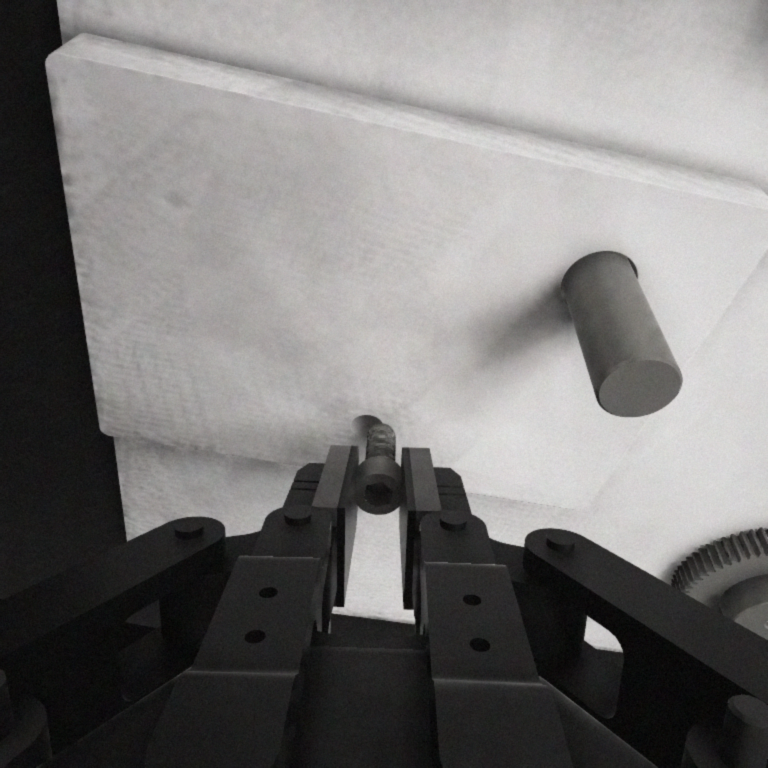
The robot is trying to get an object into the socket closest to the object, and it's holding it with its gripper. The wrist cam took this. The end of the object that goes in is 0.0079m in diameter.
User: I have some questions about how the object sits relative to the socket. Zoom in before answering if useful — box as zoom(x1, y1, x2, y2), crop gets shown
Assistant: zoom(280, 370, 460, 550)
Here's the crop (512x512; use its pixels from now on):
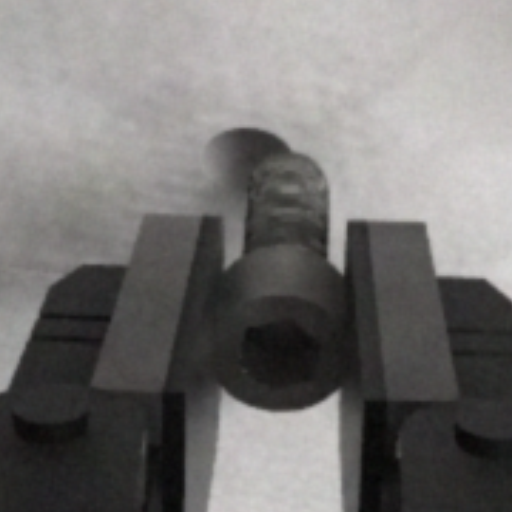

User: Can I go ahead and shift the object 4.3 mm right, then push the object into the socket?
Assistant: Not yet. That move goes the wrong way. Swing the object's back end 16.2° farther from the camera, pivoting on its leading end. Shift the object 4.3 mm left. Then guide it straight in.
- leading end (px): (289, 186)
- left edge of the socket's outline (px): (202, 158)
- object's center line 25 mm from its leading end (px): (281, 336)
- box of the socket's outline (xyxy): [202, 129, 292, 192]
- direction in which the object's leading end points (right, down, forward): [0.03, -0.44, 0.90]
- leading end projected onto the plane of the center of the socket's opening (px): (290, 165)
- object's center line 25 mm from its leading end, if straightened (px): (277, 394)
